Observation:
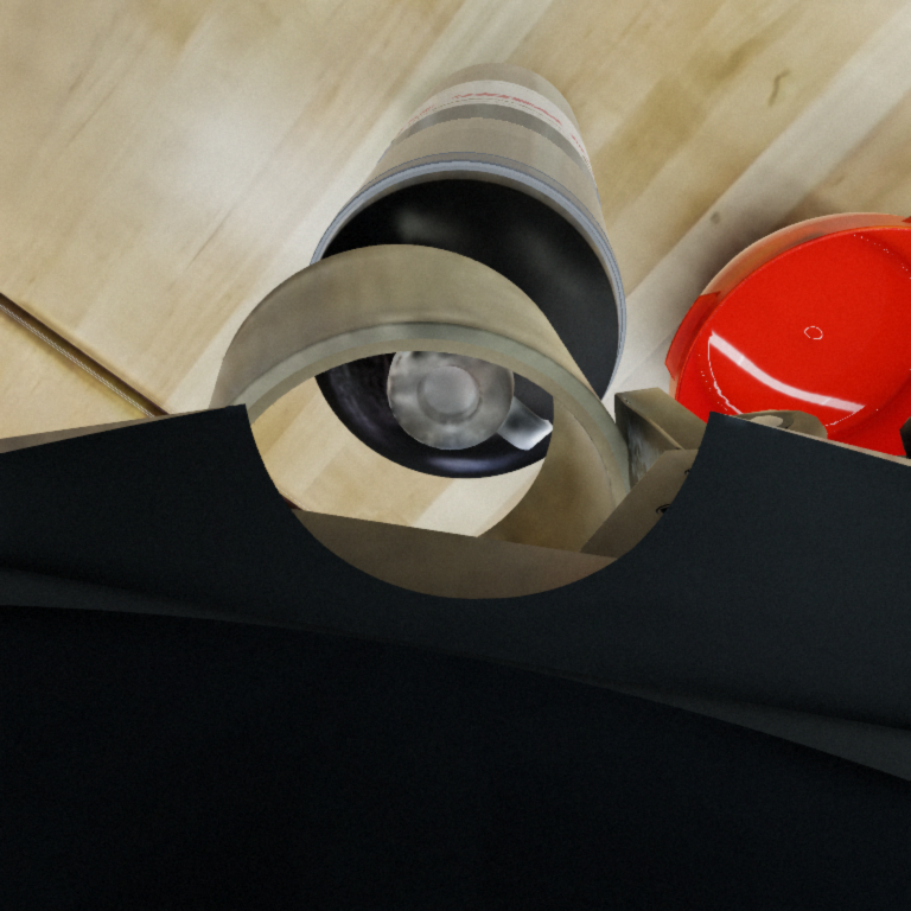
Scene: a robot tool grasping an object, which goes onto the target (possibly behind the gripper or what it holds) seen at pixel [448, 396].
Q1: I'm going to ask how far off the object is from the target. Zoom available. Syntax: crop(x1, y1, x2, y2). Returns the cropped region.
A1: crop(200, 140, 690, 630)
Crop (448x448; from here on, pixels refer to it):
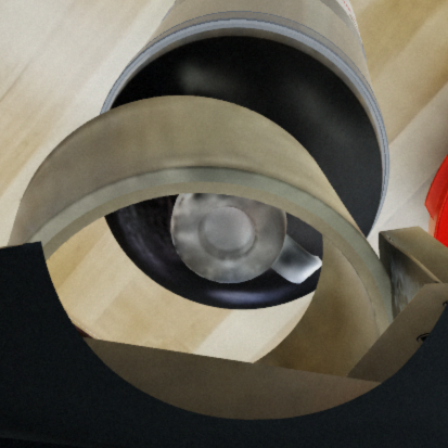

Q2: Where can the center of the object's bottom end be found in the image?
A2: (180, 257)

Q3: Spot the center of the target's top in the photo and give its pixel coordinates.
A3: (227, 234)

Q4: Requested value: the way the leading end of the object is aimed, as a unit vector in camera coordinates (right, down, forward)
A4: [-0.11, -0.40, 0.91]

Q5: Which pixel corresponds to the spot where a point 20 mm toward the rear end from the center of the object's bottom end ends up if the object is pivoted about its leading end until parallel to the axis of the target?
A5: (166, 303)

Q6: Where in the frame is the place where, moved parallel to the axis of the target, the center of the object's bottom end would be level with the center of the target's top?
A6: (186, 236)

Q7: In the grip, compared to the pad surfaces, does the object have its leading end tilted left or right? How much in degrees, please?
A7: 2.2 deg left

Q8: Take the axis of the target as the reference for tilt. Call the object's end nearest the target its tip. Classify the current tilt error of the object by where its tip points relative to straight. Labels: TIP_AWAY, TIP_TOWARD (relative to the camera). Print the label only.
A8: TIP_AWAY

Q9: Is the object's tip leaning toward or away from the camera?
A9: It's leaning away from the camera.

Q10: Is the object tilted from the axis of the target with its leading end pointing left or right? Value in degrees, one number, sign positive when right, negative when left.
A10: -9.9

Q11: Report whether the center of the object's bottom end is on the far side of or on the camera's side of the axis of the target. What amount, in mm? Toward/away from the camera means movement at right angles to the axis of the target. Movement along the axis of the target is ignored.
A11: 2.7 mm to the far side

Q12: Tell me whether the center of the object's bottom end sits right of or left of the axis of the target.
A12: left

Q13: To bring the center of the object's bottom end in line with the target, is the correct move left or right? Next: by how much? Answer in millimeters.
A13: 7.9 mm right

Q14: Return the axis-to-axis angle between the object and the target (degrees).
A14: 10.8
